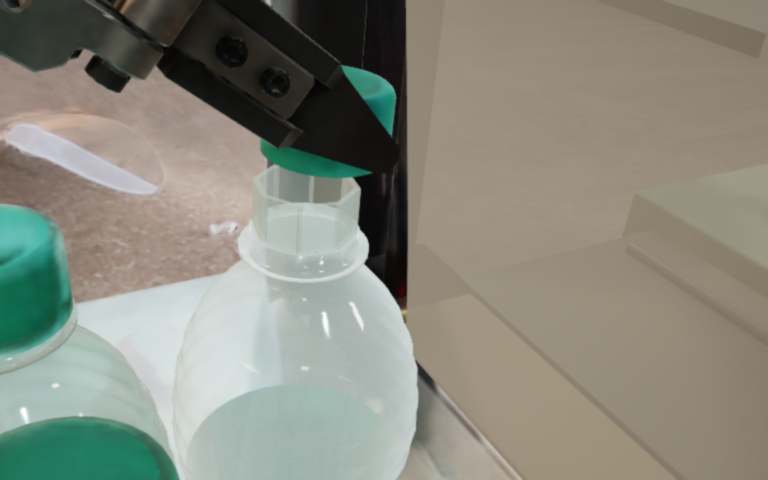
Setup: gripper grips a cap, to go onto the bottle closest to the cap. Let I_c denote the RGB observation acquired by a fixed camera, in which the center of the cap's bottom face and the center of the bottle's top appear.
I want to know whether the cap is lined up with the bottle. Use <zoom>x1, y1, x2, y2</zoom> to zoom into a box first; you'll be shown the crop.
<zoom>160, 0, 440, 280</zoom>
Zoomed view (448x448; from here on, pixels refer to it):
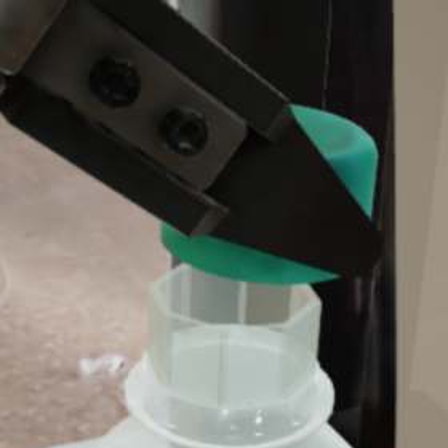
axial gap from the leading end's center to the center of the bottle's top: 5.5 mm
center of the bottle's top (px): [234, 293]
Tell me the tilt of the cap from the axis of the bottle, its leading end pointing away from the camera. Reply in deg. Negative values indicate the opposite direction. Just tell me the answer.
-1
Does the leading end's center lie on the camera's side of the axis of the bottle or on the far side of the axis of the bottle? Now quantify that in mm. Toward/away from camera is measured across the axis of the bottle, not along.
far side, 6.3 mm
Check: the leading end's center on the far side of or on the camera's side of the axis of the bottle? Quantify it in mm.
far side, 6.3 mm
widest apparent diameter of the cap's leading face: 206 px
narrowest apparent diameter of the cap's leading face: 79 px
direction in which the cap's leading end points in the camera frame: [-0.12, 0.87, 0.48]
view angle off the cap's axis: 68°
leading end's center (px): [263, 243]
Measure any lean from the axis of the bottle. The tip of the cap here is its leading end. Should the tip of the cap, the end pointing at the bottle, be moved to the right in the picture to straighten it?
Yes
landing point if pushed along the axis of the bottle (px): [261, 276]
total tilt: 2°
